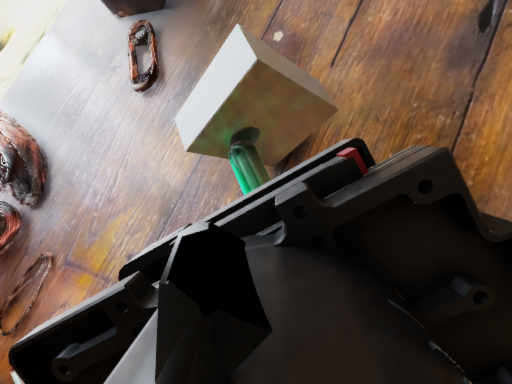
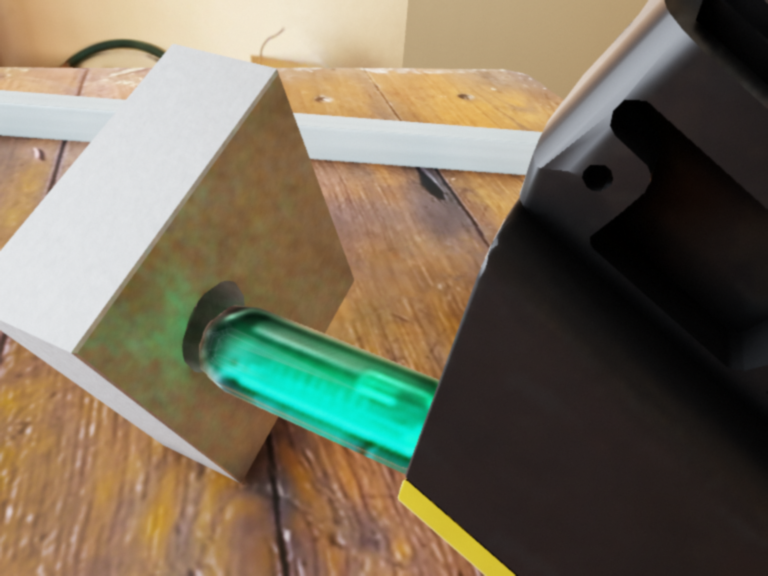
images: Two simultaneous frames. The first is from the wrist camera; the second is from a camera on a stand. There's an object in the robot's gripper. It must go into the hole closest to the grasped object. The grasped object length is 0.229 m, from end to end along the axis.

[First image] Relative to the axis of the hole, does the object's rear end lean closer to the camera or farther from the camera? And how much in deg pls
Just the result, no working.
farther, 1.9°
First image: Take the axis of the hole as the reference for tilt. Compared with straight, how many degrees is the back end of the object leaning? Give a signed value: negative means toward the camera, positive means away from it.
+1.9°
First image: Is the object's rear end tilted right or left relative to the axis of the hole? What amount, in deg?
right, 0.9°
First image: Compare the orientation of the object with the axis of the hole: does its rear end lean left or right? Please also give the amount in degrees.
right, 0.9°
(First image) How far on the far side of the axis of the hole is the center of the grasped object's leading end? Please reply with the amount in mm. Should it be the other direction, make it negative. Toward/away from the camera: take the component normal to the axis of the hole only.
-2.0
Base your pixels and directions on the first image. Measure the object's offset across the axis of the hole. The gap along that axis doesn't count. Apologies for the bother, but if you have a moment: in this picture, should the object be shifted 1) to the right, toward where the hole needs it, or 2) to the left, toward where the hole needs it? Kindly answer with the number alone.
1
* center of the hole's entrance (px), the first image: (245, 138)
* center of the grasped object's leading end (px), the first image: (238, 144)
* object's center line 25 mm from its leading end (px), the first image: (252, 177)
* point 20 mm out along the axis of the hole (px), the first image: (256, 162)
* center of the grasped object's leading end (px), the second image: (212, 336)
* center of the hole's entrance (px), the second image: (215, 326)
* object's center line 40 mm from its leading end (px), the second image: (381, 409)
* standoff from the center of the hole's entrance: 3.9 mm
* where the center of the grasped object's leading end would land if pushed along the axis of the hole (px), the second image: (197, 330)
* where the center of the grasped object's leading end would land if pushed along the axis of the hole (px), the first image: (236, 140)
